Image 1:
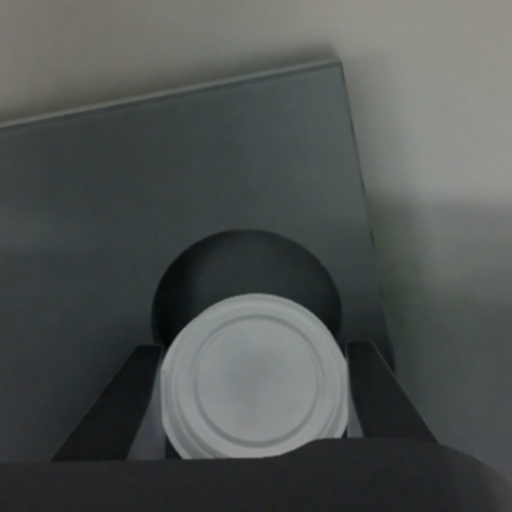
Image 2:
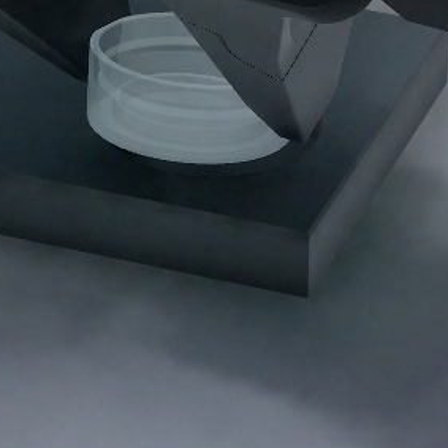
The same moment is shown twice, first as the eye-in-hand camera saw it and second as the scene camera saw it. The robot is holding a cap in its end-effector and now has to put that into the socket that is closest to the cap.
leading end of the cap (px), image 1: (257, 380)
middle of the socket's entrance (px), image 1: (247, 322)
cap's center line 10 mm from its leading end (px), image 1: (254, 393)
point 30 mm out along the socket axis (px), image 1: (239, 389)
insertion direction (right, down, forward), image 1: [-0.02, -0.24, 0.97]
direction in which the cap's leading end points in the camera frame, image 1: [0.00, -0.07, 1.00]
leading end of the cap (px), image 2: (189, 126)
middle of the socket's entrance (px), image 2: (211, 118)
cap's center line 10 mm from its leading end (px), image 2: (195, 60)
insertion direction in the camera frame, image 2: [0.01, 0.85, 0.52]
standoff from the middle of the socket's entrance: 3.7 mm
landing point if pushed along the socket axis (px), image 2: (189, 148)
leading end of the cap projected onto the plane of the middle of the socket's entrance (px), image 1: (257, 372)
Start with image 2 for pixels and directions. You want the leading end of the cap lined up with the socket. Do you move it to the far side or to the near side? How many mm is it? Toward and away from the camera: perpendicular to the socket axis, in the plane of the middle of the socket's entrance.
far side, 8.6 mm
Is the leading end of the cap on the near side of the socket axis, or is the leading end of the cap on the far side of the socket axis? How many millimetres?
near side, 8.6 mm
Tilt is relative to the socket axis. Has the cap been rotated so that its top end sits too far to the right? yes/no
yes
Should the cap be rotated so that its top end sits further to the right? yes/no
no
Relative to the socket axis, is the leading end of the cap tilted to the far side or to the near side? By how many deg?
near side, 9°
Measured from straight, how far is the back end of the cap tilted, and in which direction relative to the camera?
9°, away from the camera
